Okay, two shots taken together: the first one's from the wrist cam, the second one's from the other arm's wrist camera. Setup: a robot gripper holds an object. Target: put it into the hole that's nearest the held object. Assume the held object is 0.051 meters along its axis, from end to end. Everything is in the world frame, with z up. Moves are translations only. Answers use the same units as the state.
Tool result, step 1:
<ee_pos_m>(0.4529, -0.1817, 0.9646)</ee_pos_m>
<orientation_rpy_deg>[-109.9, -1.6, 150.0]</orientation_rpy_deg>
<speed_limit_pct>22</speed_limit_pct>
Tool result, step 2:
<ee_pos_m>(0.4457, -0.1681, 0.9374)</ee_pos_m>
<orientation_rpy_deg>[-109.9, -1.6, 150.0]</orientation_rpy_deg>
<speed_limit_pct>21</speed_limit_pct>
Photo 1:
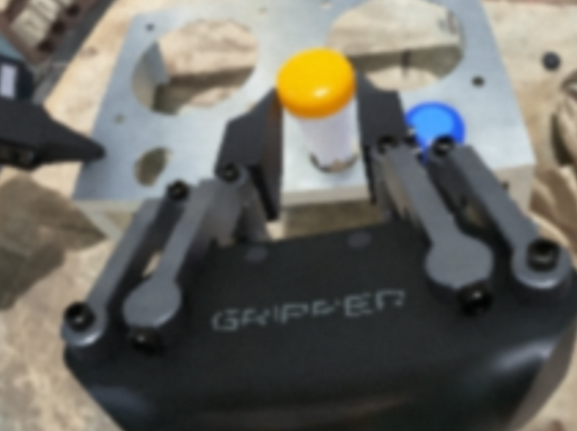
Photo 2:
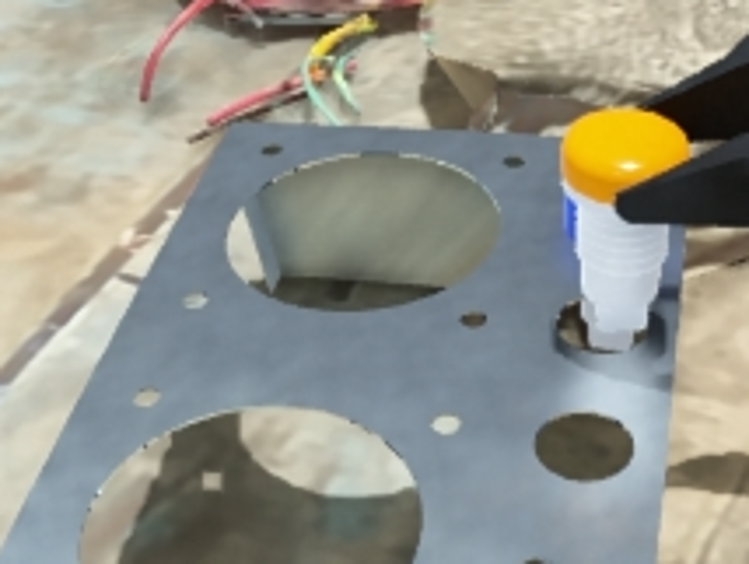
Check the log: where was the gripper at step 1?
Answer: (0.4529, -0.1817, 0.9646)
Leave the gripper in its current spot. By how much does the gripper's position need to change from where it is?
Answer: (0.0000, 0.0000, 0.0000)
